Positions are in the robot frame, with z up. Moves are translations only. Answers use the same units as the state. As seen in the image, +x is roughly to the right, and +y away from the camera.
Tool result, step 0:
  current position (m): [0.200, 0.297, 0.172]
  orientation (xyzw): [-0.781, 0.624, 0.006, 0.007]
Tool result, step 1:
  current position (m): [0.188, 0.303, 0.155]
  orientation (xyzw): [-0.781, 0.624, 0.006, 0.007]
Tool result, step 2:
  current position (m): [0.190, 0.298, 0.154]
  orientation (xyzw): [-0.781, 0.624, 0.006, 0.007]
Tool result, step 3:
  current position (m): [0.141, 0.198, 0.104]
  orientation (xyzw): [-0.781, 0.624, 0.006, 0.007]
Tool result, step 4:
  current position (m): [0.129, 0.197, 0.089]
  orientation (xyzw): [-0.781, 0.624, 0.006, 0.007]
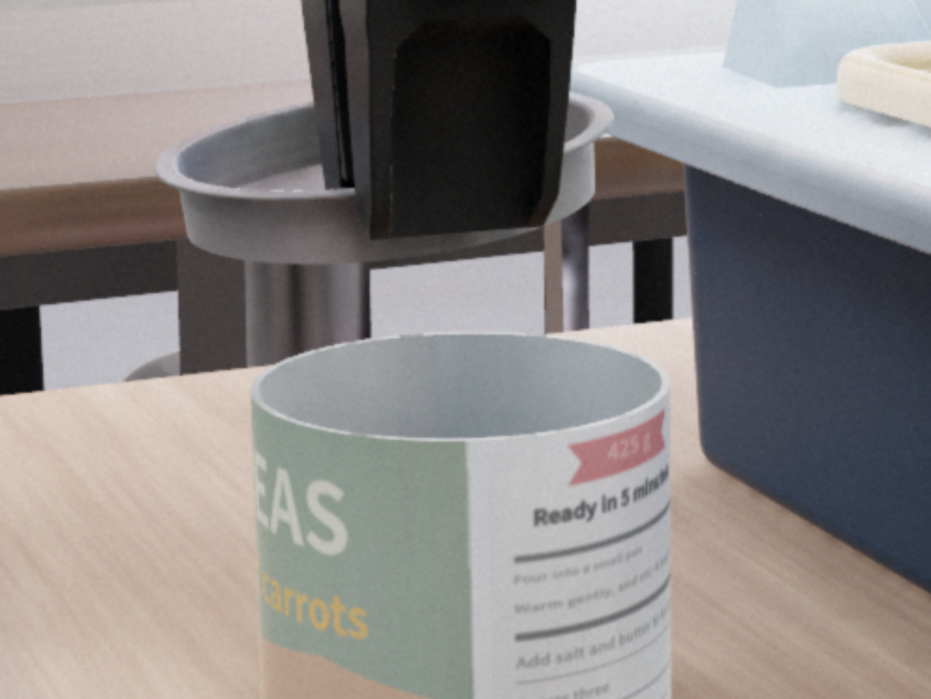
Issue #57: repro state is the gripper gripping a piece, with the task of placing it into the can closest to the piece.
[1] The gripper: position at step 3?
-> [0.141, 0.198, 0.104]
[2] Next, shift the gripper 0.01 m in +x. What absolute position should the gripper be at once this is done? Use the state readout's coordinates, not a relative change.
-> [0.139, 0.197, 0.089]
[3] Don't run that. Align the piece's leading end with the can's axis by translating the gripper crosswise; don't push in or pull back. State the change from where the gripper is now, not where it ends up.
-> [0.010, 0.009, 0.000]
